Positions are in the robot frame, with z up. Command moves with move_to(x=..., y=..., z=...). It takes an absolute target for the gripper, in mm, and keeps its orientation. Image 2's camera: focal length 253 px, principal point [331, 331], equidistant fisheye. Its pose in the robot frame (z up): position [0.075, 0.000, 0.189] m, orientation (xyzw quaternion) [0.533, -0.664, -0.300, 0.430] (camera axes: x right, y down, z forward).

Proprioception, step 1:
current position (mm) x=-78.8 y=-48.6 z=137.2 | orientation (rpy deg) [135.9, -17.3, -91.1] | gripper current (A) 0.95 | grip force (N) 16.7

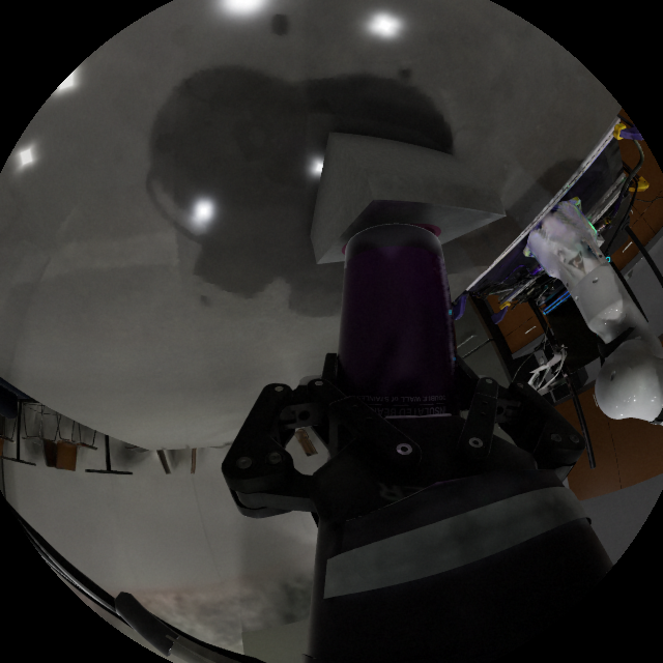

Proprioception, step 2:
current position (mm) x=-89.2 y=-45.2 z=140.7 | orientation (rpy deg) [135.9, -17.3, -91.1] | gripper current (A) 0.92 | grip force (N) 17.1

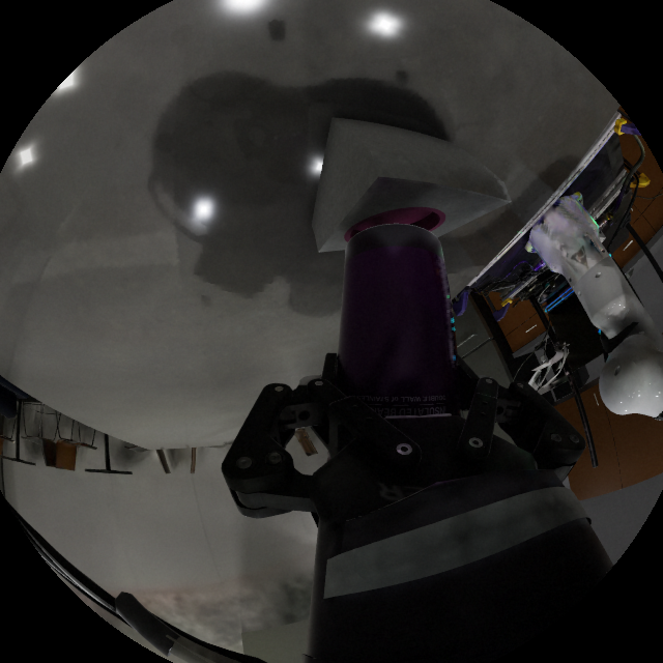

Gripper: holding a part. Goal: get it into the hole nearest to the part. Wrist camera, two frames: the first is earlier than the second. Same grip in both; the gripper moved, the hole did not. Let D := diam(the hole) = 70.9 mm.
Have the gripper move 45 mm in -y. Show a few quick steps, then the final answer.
Now at x=-89.2 y=-45.2 z=140.7
Move by x=0.0 y=-45.0 z=0.0
x: -89.2 + 0.0 = -89.2
y: -45.2 - 45.0 = -90.2
z: 140.7 + 0.0 = 140.7
Answer: move_to(x=-89.2, y=-90.2, z=140.7)
